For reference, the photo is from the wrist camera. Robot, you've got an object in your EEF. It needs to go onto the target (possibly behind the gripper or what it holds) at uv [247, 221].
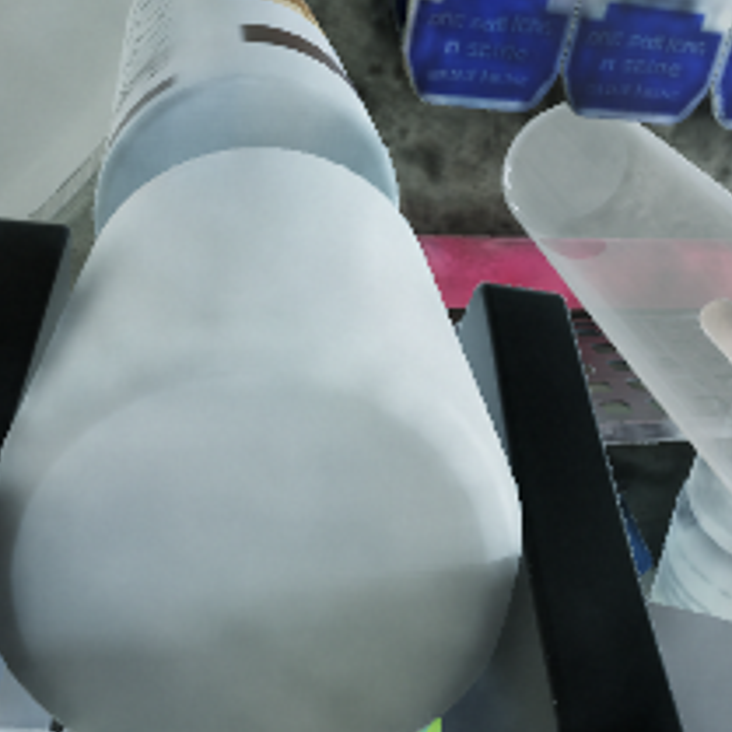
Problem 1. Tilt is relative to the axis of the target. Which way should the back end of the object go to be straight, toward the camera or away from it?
Away from the camera, by 7°.
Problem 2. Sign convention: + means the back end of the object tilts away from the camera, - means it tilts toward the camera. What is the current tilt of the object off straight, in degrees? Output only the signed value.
-7
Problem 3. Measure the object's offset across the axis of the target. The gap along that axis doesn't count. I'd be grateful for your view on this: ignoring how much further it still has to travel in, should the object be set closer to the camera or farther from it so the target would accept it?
closer
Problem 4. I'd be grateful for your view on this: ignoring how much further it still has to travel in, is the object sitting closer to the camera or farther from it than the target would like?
farther
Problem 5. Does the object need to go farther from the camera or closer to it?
Closer to the camera, by 2.1 mm.
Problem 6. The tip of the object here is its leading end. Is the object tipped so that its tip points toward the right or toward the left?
Its tip points toward the right.
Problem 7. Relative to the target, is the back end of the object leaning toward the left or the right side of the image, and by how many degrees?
Toward the left side, 4 degrees
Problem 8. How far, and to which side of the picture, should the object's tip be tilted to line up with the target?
4° to the left
